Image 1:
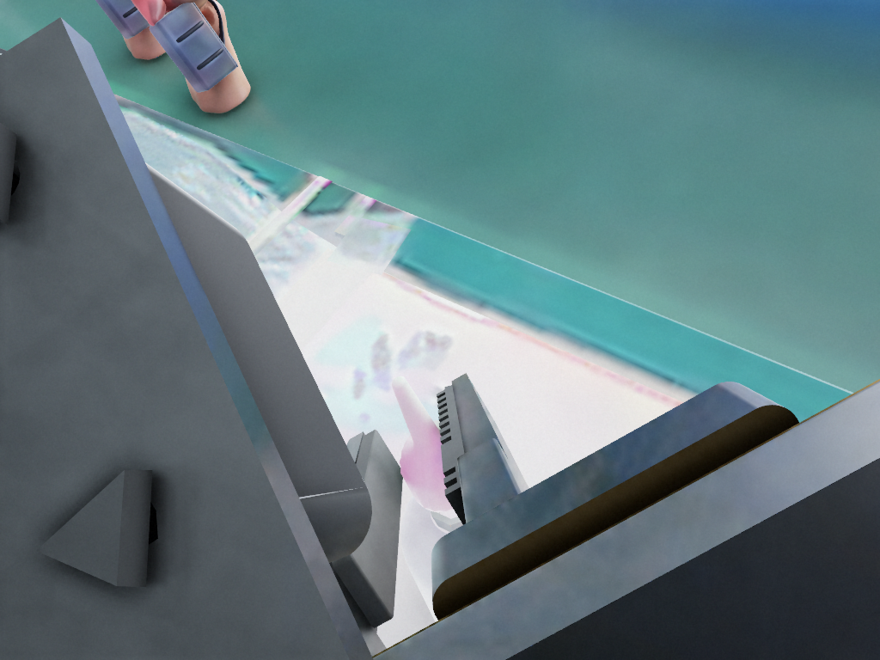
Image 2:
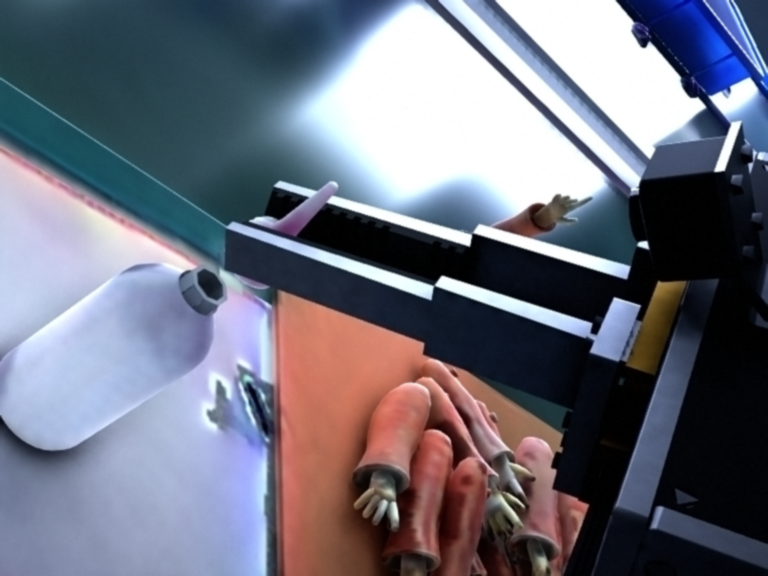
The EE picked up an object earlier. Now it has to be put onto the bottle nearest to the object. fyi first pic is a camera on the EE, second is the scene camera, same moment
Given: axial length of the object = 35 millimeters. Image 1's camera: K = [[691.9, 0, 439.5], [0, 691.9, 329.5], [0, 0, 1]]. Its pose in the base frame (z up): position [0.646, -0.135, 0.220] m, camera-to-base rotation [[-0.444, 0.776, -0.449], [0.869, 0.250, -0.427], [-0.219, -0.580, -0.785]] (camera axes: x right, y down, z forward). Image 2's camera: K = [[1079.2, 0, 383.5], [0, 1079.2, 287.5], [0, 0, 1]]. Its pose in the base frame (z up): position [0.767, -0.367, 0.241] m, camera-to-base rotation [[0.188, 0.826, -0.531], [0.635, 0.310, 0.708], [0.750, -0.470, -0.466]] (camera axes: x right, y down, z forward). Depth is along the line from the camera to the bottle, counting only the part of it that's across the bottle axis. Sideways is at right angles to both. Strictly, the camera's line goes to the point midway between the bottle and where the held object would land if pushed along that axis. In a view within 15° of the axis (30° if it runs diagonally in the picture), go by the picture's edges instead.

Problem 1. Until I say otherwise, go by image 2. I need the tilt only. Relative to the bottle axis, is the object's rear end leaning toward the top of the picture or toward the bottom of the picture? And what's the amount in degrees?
7° up

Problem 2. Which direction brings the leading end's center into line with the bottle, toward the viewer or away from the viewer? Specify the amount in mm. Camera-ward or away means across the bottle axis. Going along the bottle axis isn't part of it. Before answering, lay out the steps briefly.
Image 2: leading end at [249, 264], bottle at [210, 284]
Image 1: leading end at [447, 478], bottle at [453, 498]
Let g be the gap along the axis, d the offset away from image 2's camera, and s the offset downward in image 2
s ≈ 1.4 mm
In image 2 it looks 11.4 mm out along the axis: 0.82 g + 0.58 d = 11.4
In image 1 it looks 0.9 mm across the axis (right is positive): 0.99 d - 0.17 s = 0.9
Solving: g = 13.1 mm, d = 1.1 mm
Final answer: 1.1 mm toward

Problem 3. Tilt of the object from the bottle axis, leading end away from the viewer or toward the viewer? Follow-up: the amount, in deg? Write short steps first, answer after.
If it were straight, the object would be seen about 57° from end-on
It's seen about 55° from end-on
Its rear end leans 57 - 55 = 2° toward the viewer, so its leading end points away from the viewer
Final answer: 2° away

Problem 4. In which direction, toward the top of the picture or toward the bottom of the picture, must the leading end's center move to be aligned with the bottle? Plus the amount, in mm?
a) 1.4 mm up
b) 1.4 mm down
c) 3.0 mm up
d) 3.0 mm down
a
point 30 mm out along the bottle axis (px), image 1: [422, 439]
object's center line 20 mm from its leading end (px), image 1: [419, 427]
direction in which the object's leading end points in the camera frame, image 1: [0.28, 0.65, 0.70]
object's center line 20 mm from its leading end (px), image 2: [296, 220]
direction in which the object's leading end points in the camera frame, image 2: [-0.67, 0.55, 0.50]
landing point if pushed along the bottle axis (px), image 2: [215, 287]
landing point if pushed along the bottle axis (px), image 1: [459, 502]
